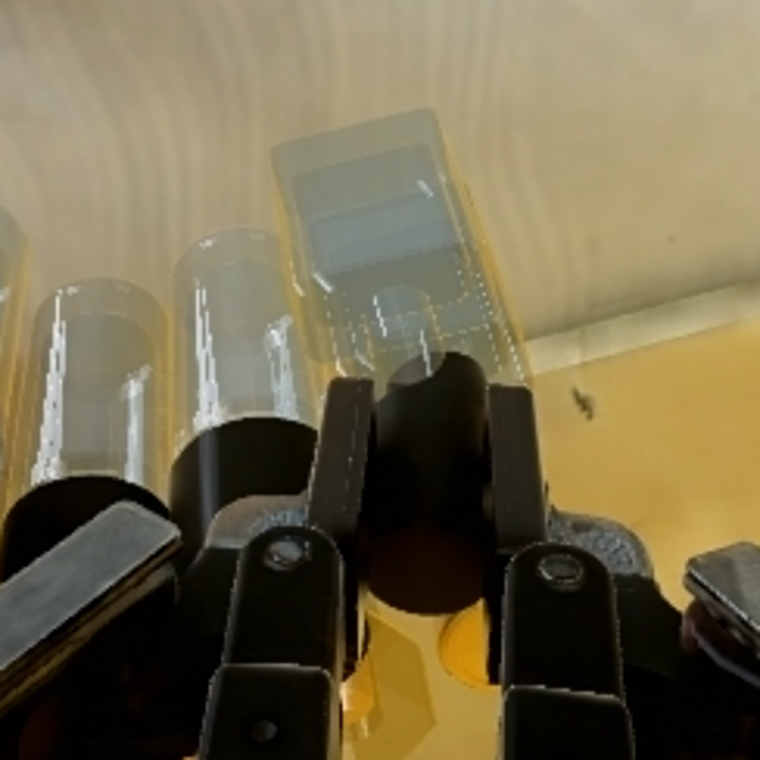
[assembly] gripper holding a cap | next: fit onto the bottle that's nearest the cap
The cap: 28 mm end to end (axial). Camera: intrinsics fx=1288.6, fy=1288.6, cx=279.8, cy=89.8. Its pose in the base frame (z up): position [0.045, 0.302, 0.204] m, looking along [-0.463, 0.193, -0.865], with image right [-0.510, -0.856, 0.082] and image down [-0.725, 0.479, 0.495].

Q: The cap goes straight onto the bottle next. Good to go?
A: No. Tilt the cap's rear end 11° to the right, pivoting on its leading end. Then push it straight on.
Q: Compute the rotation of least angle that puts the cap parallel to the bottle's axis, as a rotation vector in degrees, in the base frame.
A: [10, -5, 0]
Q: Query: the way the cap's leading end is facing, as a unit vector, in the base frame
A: [-0.09, -0.18, -0.98]
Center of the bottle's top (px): [408, 356]
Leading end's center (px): [428, 429]
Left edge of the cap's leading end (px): [369, 434]
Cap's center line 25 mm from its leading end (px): [425, 558]
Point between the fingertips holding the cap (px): [429, 435]
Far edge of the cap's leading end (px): [439, 472]
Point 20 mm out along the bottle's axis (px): [429, 442]
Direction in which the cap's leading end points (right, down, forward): [0.12, -0.51, 0.85]
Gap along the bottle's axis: 1.71 cm
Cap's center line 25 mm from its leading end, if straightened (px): [460, 557]
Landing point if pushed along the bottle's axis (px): [410, 356]
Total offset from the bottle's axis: 0.04 cm
